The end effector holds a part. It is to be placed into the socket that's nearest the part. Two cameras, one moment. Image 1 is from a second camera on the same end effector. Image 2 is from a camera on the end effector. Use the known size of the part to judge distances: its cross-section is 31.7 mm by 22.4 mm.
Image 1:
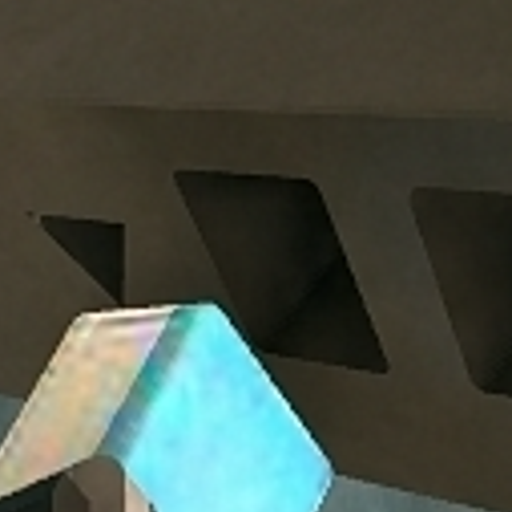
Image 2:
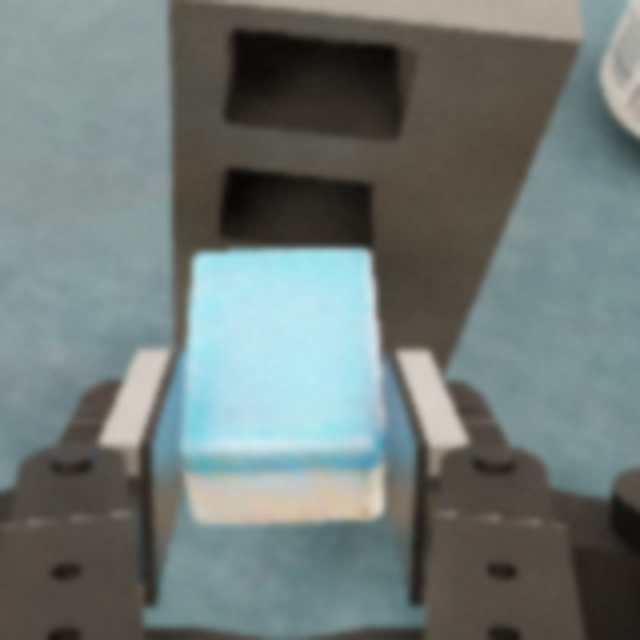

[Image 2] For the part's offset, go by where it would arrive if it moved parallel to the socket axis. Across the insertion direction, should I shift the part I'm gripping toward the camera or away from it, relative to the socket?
I should shift it away from the camera.
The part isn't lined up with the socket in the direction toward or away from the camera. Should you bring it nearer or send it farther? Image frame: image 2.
Farther
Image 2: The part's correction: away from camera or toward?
Away from the camera.
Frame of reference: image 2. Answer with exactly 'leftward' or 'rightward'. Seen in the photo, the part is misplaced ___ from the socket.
leftward
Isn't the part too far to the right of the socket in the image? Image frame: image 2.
No
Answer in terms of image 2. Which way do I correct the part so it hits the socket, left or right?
right
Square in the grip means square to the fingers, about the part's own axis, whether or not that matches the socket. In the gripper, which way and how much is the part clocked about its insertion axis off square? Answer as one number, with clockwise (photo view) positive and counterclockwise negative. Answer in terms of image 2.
-3°
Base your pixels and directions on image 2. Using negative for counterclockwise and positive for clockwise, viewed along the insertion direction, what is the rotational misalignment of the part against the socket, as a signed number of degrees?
-7°
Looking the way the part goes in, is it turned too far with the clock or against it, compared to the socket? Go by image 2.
Against it
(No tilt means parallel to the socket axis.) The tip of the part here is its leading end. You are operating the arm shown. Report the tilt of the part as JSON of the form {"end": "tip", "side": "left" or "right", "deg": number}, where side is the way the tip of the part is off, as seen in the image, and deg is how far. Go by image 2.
{"end": "tip", "side": "left", "deg": 4}
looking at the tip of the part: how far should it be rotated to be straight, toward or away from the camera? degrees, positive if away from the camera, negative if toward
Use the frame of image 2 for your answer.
-7°
